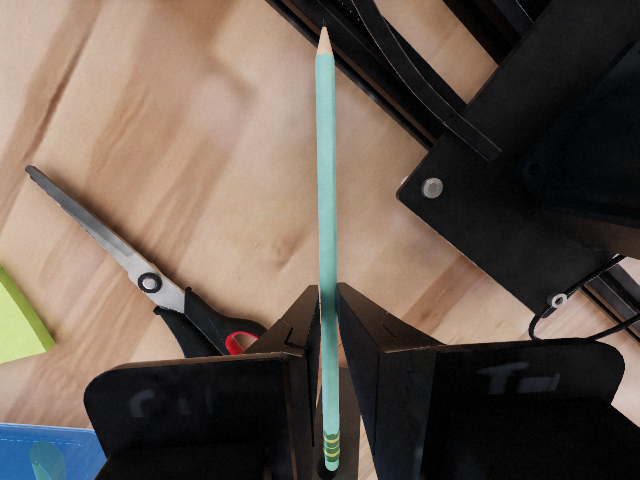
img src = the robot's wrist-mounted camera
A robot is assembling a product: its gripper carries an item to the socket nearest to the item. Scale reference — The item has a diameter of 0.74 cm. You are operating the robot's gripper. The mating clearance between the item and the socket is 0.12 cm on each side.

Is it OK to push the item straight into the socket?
No. Tilt the item's rear end 11° to the near side, pivoting on its leading end. Shift the item 2.3 mm left. Then guide it straight in.
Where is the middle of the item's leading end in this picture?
(331, 465)
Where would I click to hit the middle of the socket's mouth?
(326, 468)
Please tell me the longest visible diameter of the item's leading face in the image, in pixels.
14 px
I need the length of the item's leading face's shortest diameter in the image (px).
13 px
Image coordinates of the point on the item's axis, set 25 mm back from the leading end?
(331, 416)
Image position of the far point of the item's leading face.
(331, 458)
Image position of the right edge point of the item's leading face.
(338, 465)
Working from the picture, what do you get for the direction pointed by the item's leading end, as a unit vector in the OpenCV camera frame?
[0.02, 0.99, 0.12]
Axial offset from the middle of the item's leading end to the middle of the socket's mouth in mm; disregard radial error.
2.8 mm
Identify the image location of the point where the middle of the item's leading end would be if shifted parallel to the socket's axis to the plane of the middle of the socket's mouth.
(331, 469)
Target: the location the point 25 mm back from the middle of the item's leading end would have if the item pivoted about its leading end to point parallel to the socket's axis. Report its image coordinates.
(332, 426)
